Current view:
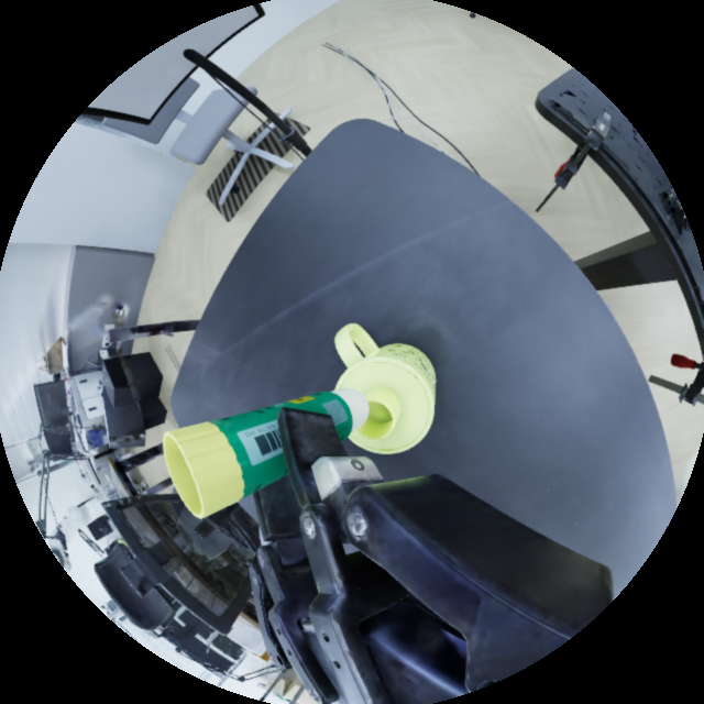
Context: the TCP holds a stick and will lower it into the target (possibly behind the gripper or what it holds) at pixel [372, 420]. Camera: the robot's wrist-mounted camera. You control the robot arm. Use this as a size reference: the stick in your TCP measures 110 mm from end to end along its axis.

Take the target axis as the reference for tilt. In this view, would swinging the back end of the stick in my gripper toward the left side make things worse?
Yes
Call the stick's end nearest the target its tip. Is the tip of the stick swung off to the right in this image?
Yes.
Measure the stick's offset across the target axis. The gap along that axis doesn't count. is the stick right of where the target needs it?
no
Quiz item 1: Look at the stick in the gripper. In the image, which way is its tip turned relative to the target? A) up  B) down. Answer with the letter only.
B
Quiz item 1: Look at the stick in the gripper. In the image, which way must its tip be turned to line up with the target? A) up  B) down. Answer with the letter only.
A
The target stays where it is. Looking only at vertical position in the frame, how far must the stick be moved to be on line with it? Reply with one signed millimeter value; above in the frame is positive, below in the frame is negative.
-12.9 mm
